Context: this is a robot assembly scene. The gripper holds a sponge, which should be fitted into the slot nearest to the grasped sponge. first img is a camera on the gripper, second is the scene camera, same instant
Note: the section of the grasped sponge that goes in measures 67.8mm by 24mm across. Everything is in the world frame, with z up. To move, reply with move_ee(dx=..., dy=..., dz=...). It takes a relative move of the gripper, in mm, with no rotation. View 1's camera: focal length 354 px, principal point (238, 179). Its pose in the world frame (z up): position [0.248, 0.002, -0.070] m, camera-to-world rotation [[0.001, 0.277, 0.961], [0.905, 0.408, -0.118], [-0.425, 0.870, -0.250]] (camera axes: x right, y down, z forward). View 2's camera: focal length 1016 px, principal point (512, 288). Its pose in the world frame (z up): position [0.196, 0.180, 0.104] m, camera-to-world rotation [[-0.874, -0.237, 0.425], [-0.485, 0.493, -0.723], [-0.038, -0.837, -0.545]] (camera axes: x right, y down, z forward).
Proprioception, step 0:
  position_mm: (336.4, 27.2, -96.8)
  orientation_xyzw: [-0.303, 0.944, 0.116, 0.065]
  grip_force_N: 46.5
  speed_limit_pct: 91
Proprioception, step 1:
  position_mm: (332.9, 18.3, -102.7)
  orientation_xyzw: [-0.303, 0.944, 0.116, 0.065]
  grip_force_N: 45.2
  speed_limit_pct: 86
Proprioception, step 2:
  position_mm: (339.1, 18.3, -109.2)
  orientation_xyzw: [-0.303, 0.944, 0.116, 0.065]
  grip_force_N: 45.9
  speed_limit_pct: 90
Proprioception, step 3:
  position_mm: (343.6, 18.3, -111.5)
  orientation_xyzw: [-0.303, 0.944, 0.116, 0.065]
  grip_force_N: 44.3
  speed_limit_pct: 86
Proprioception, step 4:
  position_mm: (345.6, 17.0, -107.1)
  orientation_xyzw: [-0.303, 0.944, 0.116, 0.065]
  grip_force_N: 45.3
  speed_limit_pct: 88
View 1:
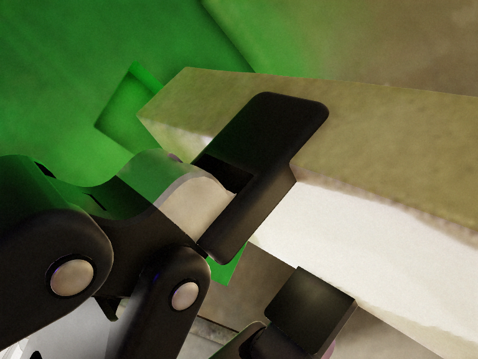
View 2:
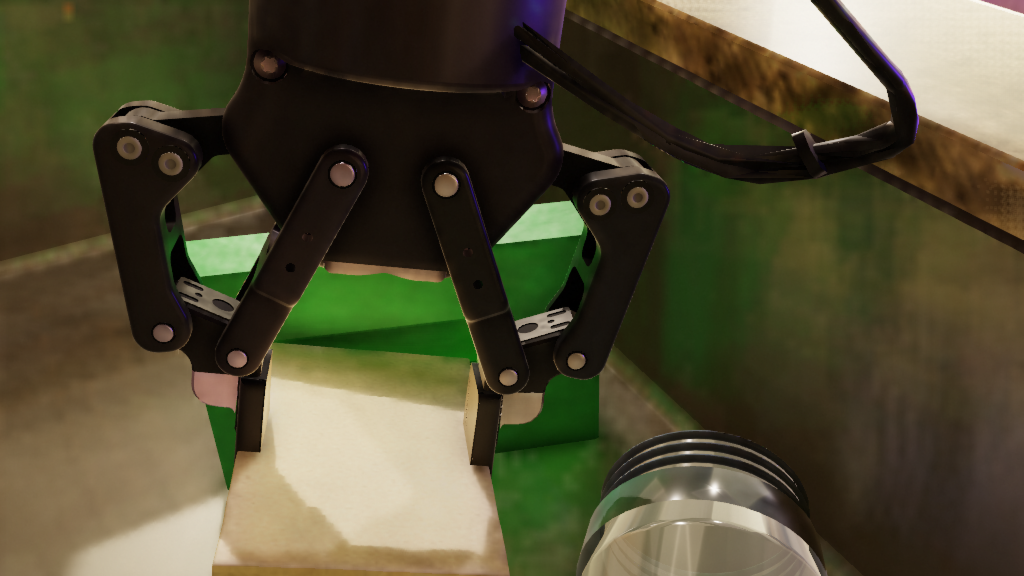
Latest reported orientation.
[-0.303, 0.944, 0.116, 0.065]
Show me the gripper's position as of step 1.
(332.9, 18.3, -102.7)
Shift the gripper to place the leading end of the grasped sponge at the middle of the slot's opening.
move_ee(dx=2.8, dy=-10.9, dz=-0.4)
